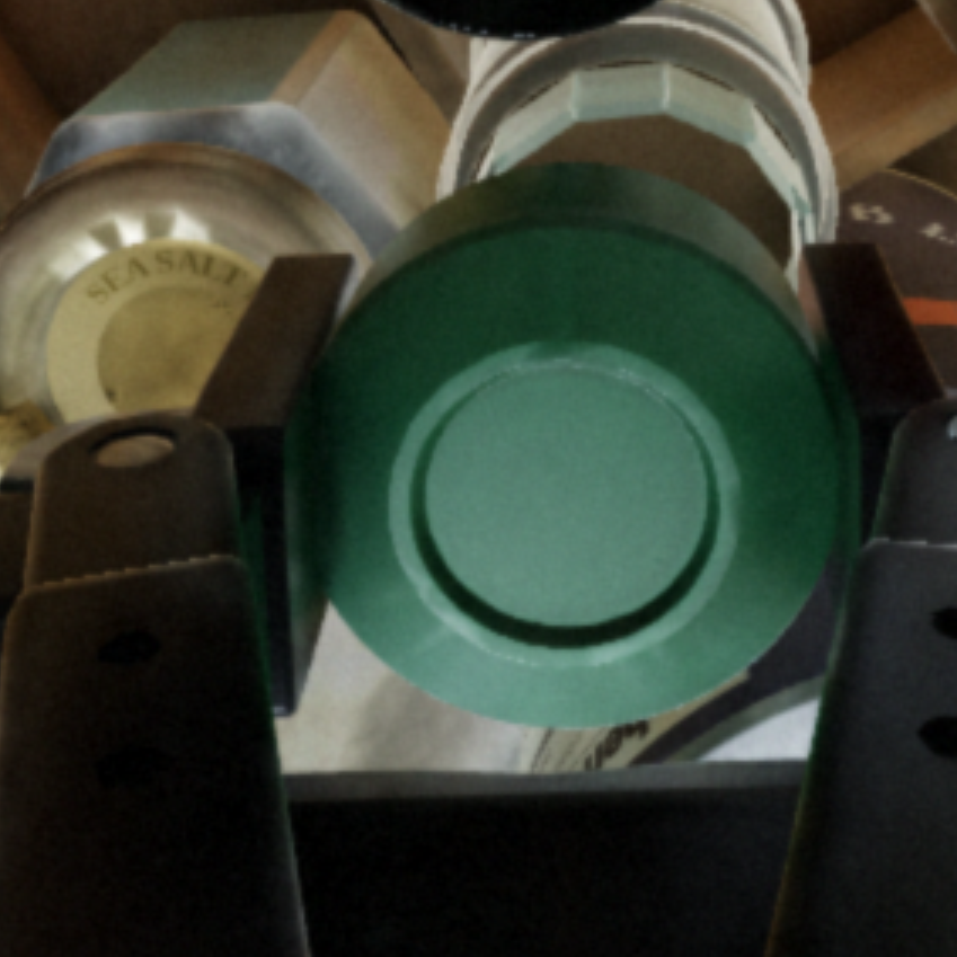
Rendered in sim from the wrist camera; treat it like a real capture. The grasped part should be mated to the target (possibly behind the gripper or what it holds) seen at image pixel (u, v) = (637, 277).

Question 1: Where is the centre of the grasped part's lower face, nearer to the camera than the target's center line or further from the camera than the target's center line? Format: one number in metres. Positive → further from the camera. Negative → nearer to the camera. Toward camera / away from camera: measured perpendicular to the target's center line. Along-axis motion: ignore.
0.002
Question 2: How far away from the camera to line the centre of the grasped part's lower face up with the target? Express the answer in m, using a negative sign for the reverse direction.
-0.002
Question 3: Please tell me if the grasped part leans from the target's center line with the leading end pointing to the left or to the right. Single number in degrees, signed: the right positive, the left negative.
1
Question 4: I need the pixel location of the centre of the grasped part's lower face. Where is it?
[576, 394]
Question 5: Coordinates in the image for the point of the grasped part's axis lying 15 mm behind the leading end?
[567, 482]
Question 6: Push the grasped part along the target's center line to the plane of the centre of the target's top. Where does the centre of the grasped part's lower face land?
[581, 297]
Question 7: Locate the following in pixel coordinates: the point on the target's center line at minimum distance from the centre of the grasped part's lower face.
[640, 371]
